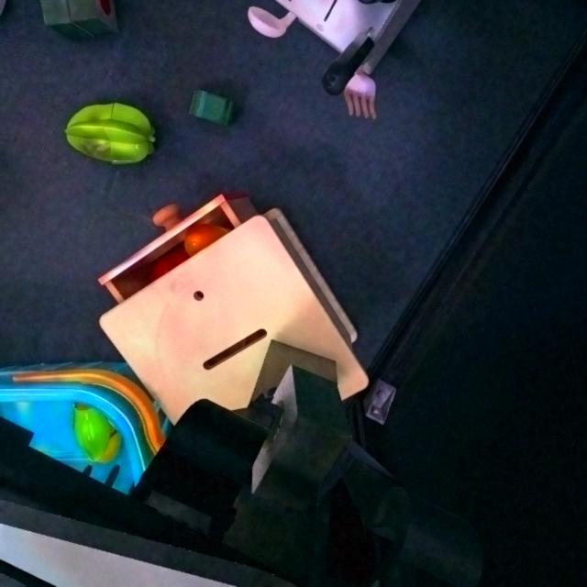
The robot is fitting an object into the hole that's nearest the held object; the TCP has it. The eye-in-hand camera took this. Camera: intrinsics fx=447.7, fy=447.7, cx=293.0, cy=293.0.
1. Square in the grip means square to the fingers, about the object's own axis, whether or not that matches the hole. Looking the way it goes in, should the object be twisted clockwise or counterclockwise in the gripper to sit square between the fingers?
It should be twisted clockwise in the gripper.

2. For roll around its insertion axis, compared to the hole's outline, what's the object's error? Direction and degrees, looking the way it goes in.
Counterclockwise 9°

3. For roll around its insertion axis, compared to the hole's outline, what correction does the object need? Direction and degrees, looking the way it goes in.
Clockwise 9°

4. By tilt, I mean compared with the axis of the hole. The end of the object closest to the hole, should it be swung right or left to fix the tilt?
It should be swung right.

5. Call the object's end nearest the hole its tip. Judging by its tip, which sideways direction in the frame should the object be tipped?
Right

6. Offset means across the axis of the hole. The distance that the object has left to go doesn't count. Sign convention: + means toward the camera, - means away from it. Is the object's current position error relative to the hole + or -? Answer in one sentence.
The error is +.
